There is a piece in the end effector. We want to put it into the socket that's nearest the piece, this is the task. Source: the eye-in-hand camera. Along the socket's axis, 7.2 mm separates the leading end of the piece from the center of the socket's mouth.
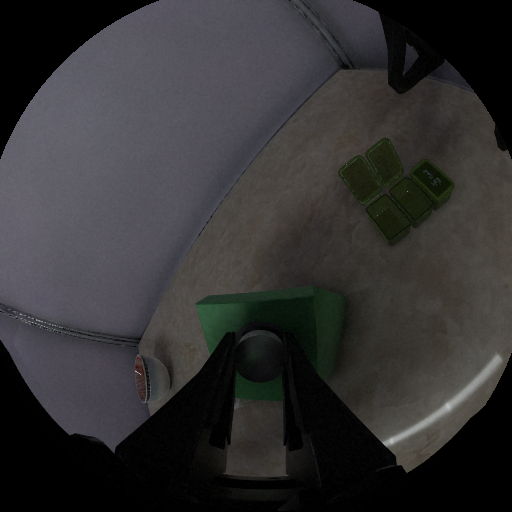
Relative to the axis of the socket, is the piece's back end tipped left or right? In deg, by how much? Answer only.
6° right
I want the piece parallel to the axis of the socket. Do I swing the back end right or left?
Left
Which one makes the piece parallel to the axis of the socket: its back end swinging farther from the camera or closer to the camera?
Farther
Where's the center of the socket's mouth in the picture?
[262, 346]
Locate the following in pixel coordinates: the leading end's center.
[260, 352]
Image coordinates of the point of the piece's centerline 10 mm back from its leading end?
[260, 358]
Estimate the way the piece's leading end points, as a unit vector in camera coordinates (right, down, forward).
[0.03, 0.19, 0.98]
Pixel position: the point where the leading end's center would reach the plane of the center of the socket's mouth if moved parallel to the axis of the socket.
[262, 346]
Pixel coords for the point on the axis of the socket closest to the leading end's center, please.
[260, 353]
